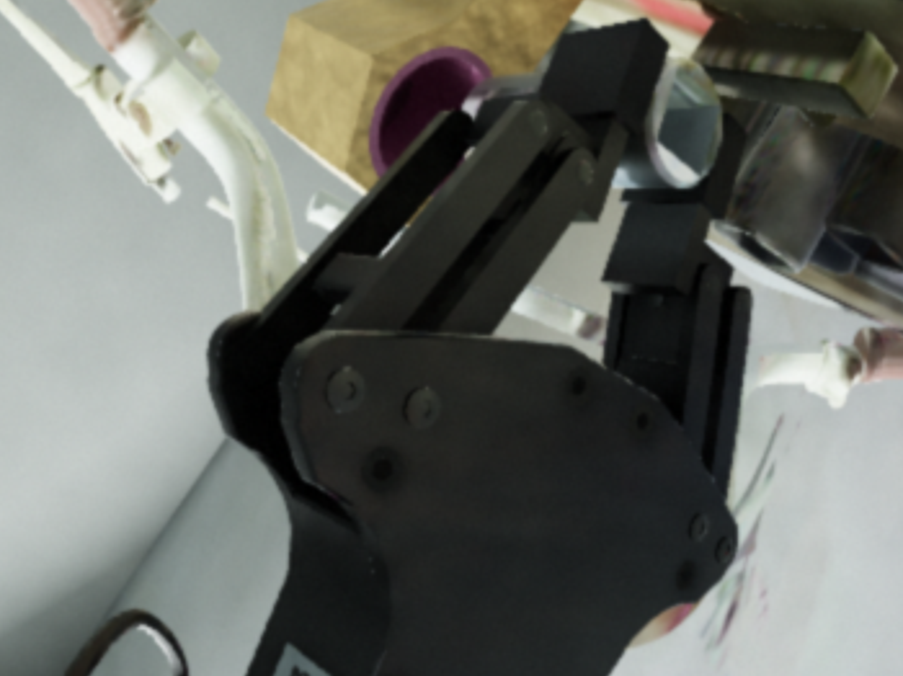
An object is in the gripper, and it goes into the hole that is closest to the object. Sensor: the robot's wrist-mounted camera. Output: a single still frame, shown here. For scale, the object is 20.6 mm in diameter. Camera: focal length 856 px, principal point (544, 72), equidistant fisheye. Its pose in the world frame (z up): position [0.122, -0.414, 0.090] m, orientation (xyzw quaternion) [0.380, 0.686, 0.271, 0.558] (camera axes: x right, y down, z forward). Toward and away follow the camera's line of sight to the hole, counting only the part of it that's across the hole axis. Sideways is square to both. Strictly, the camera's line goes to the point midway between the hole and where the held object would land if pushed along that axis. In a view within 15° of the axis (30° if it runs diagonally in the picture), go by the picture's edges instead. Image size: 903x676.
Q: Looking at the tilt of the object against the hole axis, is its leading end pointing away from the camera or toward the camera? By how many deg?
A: 9 degrees away
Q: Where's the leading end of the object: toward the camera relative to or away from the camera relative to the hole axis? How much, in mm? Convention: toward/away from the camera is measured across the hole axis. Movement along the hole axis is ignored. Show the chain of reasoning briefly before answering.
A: Leading end at (498, 129), hole at (437, 124)
Gap along the axis ≈ 7.3 mm
Pushed straight in, it lands at (474, 117)
Its miss has a component of 30.1 px away from the camera
Scale that way ≈ 3.72 px/mm
Offset = 30.1 / 3.72 = 8.1 mm
So: 8.1 mm away
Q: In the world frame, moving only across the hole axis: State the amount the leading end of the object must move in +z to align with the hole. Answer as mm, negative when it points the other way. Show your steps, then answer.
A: Move down in the image ≈ 4.6 mm, along [0.14, 0.12, 0.98]
Move away from the camera ≈ -8.1 mm, along [0.74, 0.64, -0.18]
z: 4.6 × 0.98 + -8.1 × -0.18 = 6.0 mm
So: 6.0
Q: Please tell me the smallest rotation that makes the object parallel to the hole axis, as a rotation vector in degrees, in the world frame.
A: [13, 11, -12]
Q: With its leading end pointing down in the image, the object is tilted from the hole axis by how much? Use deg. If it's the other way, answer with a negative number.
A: 19
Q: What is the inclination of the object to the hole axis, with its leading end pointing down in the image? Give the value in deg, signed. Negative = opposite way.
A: 19
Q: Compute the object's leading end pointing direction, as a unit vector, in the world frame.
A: [0.76, -0.58, 0.29]
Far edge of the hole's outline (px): (480, 146)
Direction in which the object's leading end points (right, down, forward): [-0.70, 0.07, 0.71]
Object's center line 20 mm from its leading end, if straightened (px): (570, 166)
